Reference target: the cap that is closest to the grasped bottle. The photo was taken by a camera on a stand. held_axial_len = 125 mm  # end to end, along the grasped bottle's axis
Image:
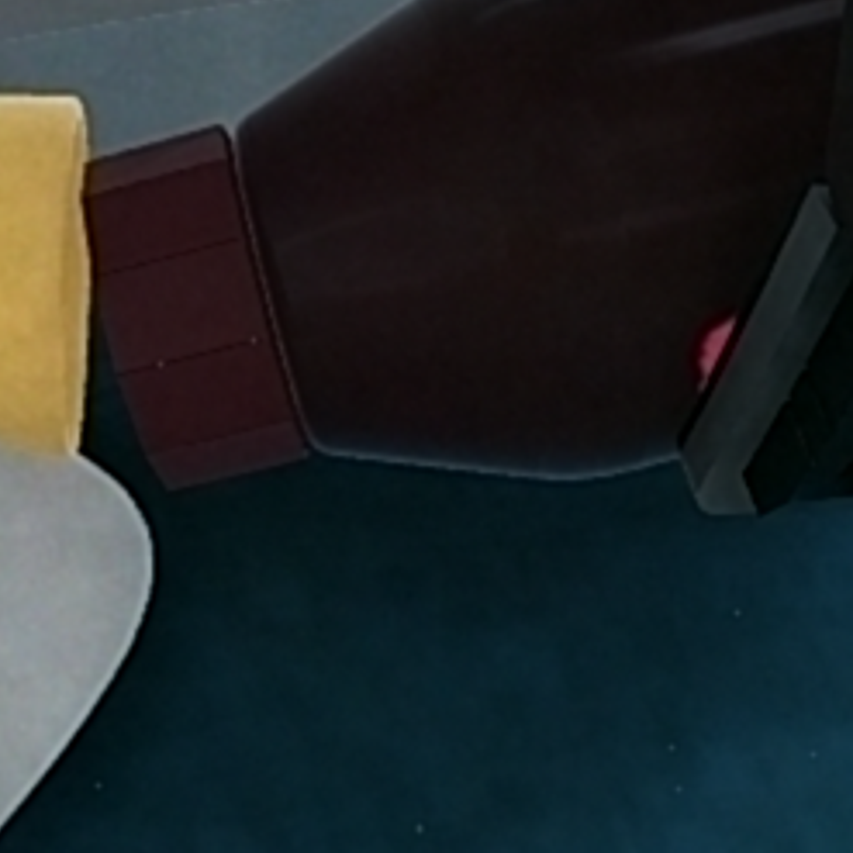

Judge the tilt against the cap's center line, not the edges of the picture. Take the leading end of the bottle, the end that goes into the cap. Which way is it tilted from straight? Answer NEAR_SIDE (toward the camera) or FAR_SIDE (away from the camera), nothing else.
FAR_SIDE
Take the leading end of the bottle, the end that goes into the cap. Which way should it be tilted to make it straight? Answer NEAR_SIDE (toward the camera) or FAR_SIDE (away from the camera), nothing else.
NEAR_SIDE
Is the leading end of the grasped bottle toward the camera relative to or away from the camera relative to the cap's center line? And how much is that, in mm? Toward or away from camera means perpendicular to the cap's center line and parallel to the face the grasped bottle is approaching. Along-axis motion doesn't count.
Can't tell exactly from this view: probably between 16.0 mm toward and 8.0 mm away. I'd look again from closer, or from another side.
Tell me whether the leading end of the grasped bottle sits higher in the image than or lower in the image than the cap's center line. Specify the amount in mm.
Lower, 4.4 mm
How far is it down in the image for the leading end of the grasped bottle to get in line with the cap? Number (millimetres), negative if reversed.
-4.4
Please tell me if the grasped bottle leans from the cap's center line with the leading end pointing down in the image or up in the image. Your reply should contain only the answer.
Down
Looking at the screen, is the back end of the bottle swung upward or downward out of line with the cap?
upward
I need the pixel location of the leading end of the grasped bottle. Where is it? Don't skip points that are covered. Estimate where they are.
x=133, y=325
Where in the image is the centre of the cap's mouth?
x=77, y=284
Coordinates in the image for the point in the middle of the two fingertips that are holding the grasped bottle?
x=678, y=245
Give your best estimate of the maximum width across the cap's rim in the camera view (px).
337 px
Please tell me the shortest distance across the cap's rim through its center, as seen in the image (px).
23 px
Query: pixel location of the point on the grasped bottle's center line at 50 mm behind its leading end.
x=577, y=211
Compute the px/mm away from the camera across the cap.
0.6
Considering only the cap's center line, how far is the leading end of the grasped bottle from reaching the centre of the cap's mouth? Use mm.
6.7 mm
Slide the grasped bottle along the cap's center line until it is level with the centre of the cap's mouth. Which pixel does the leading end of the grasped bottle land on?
x=72, y=323
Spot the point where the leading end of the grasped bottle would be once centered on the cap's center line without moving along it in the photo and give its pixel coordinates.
x=136, y=285
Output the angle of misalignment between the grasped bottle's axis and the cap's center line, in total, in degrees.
18°
